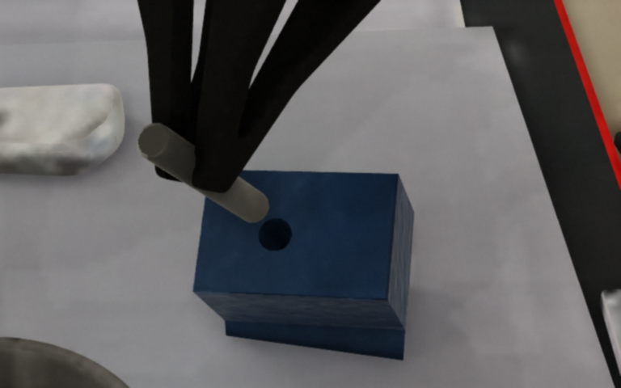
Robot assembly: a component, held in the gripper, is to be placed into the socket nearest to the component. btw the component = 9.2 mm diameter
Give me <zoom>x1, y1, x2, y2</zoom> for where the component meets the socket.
<zoom>220, 150, 340, 270</zoom>
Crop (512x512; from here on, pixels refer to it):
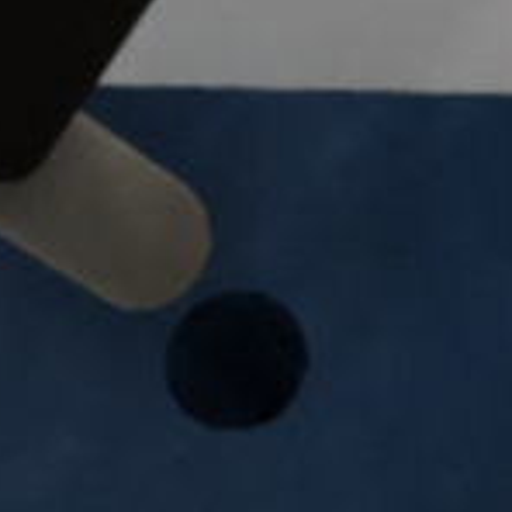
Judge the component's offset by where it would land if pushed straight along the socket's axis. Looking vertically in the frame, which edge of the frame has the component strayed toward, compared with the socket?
The top edge
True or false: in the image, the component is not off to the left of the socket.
False
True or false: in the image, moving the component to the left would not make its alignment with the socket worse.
False
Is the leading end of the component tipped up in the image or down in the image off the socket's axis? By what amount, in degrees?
up, 4°
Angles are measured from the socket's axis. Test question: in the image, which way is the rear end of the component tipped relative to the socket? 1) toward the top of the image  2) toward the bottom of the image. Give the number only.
2
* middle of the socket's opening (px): (235,360)
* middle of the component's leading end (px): (150,245)
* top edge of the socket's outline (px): (236,289)
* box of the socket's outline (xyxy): [164, 291, 308, 429]
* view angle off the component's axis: 26°
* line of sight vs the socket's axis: 22°
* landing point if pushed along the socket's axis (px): (224,343)
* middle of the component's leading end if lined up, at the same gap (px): (162,262)
